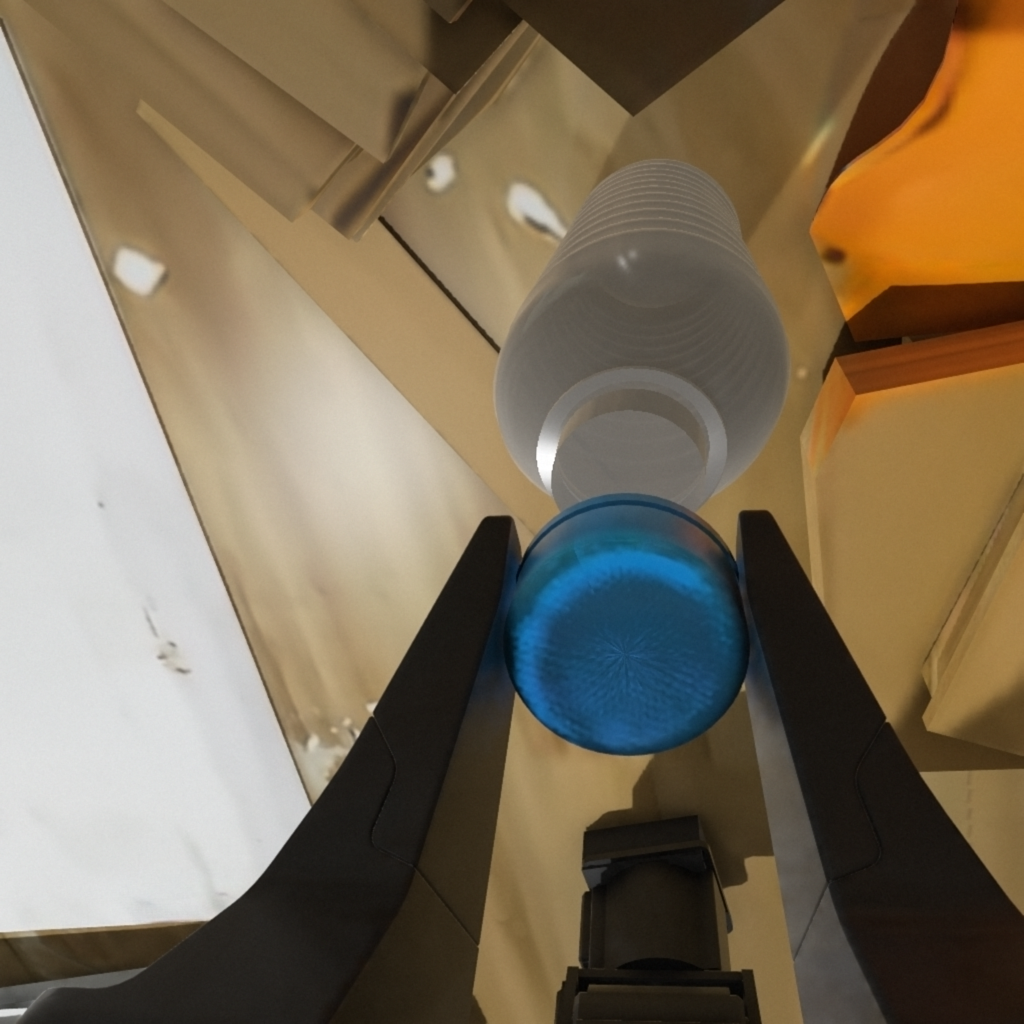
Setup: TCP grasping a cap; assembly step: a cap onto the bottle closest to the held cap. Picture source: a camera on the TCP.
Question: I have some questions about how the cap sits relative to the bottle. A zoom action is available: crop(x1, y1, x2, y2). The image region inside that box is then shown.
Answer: crop(460, 330, 950, 820)
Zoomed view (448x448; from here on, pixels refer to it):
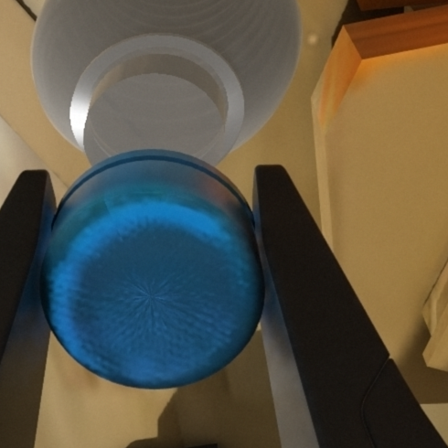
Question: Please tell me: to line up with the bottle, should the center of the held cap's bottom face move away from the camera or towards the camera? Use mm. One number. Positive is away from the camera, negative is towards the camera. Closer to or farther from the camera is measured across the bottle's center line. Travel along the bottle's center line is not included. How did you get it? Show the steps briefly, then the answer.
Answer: Leading end at (153, 247), bottle at (153, 138)
Gap along the axis ≈ 33.8 mm
Pushed straight on, it lands at (153, 147)
Its miss has a component of 9.0 px away from the camera
Scale that way ≈ 4.79 px/mm
Offset = 9.0 / 4.79 = 1.9 mm
Answer: -1.9
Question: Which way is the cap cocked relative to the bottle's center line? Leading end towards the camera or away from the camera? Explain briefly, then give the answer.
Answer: If it were straight, the cap would be seen about 34° from end-on
It's seen about 24° from end-on
Its rear end leans 34 - 24 = 10° towards the camera, so its leading end points away from the camera
Answer: Away
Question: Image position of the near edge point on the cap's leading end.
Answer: (154, 148)
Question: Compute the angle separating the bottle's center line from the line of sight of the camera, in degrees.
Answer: 27°
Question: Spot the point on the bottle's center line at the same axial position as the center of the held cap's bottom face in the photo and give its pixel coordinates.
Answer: (152, 237)
